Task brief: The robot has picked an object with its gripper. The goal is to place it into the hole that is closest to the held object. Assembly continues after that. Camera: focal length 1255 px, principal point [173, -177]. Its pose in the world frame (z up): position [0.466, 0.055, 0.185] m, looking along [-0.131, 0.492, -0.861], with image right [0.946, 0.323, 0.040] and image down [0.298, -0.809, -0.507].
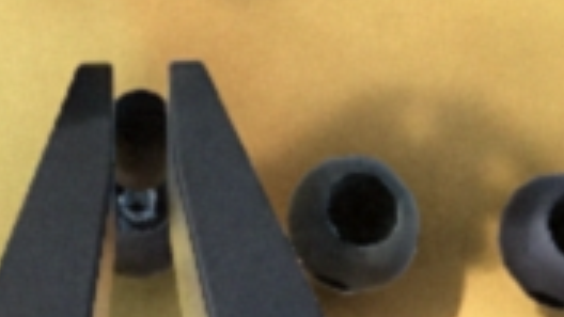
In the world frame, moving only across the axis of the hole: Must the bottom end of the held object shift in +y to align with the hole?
No
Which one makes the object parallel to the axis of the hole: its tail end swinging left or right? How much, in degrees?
Right, 1 degree
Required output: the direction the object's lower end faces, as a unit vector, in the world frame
[0.08, -0.19, -0.98]
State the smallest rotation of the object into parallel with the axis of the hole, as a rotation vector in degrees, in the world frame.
[11, 5, 0]
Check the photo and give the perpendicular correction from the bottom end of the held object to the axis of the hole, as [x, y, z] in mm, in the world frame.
[0.6, -1.8, 0.0]
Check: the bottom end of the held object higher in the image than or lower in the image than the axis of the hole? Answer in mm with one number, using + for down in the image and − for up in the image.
-1.8
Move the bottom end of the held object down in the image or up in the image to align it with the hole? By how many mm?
Down, 1.8 mm
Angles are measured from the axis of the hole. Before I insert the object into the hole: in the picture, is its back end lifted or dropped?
Lifted
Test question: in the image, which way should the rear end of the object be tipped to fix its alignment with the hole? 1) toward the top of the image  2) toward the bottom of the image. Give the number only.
2
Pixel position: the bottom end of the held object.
[140, 165]
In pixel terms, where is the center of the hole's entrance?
[138, 195]
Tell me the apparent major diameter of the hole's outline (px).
71 px
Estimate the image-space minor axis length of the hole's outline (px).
69 px
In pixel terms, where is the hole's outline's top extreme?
[139, 160]
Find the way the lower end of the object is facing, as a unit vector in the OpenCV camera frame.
[-0.02, 0.67, 0.74]
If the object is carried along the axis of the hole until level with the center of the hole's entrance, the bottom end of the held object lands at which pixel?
[138, 181]
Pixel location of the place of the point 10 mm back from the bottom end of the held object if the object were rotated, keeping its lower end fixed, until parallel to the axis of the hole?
[141, 142]
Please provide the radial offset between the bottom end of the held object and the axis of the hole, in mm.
1.8 mm
